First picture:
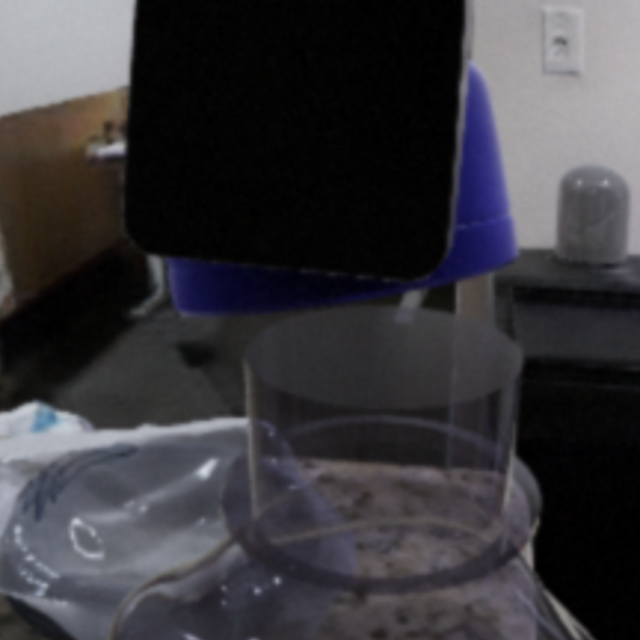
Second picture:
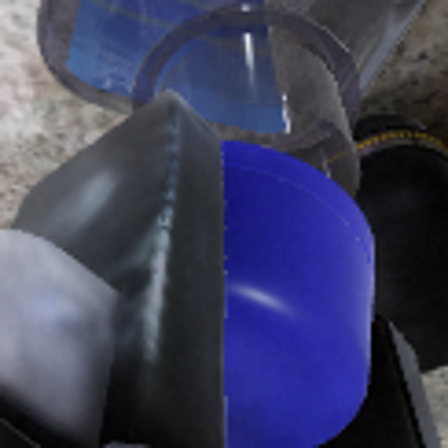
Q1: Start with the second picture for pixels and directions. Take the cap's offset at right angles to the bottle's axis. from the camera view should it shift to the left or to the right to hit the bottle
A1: to the right
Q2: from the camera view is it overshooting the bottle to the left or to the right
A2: to the left
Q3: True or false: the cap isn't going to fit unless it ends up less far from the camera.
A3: True
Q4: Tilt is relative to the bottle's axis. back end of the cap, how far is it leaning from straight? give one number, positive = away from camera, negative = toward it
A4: -2°
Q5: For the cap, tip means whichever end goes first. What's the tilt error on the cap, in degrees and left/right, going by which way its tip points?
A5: 14° right
